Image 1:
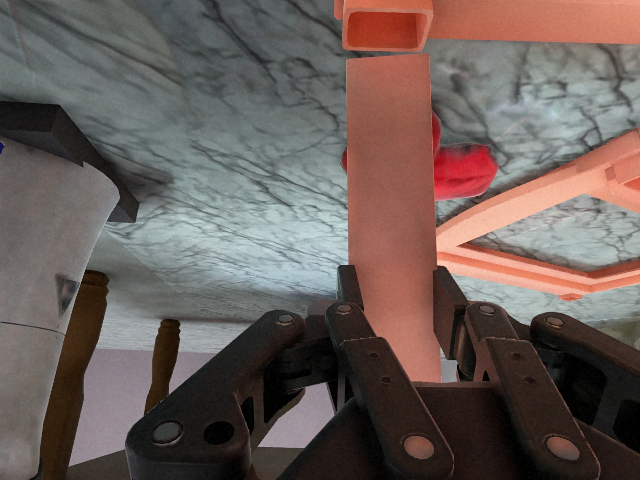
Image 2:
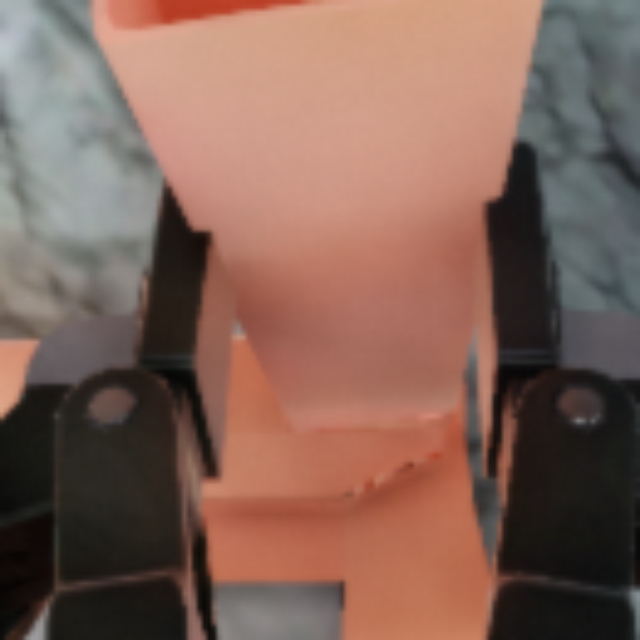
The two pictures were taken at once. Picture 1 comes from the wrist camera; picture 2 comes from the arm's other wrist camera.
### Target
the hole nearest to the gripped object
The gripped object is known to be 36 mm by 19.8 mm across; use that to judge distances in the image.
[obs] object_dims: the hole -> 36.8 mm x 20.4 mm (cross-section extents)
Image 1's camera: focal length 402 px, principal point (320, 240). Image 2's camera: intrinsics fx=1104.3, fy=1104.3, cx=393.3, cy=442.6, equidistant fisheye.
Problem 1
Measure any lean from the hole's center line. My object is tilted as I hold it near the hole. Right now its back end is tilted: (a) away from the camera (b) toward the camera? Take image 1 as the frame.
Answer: a

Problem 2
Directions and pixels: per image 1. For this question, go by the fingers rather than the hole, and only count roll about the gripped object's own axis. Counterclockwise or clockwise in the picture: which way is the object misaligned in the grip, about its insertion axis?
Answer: counterclockwise

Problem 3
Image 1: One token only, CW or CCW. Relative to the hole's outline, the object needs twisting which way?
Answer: CW

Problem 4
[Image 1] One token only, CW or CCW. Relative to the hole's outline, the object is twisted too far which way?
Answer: CCW
